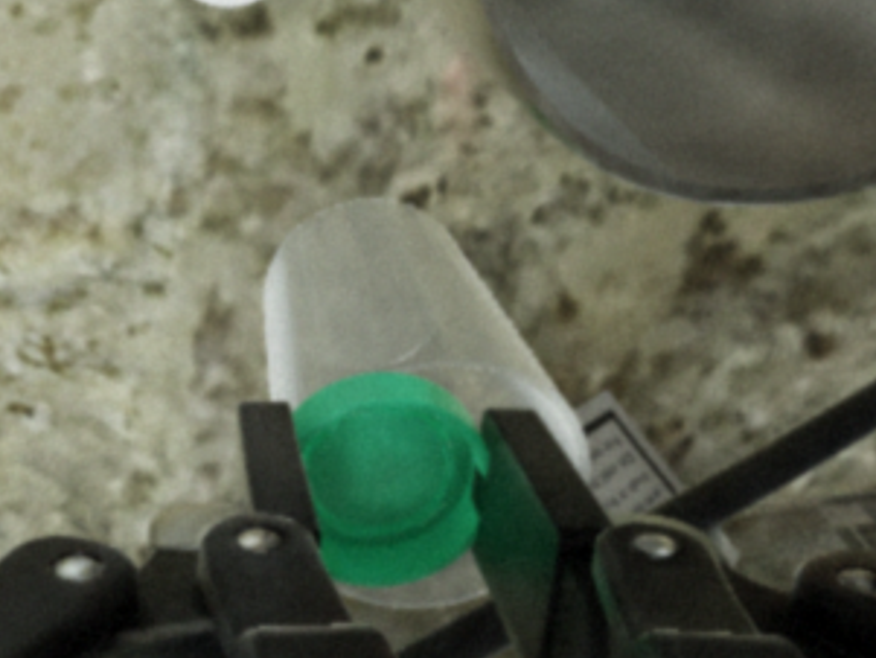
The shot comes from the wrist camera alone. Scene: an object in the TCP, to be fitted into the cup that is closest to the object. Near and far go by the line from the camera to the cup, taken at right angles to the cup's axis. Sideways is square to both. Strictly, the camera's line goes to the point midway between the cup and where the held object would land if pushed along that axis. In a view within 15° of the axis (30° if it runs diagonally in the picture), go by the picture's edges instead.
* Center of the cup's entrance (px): [433, 493]
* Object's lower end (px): [374, 463]
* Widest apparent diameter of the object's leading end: 213 px
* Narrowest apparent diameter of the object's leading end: 179 px
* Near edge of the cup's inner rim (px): [397, 376]
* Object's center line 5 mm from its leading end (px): [379, 481]
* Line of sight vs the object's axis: 32°
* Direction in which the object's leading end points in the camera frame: [0.02, -0.47, 0.88]
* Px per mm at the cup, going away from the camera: 4.6
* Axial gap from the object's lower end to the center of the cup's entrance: 0.0239 m
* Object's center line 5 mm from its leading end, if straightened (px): [380, 484]
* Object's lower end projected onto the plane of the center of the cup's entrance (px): [349, 376]
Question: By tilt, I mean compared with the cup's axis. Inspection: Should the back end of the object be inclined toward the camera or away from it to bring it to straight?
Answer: The back end should be inclined 5° away from the camera.
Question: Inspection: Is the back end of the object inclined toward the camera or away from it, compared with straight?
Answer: The back end is inclined 5° toward the camera.
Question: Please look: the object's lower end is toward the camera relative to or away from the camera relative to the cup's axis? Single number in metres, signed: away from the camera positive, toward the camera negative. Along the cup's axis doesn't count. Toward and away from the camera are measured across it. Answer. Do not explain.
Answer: -0.0279
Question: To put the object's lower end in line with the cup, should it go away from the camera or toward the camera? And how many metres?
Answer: Away, 0.0279 m
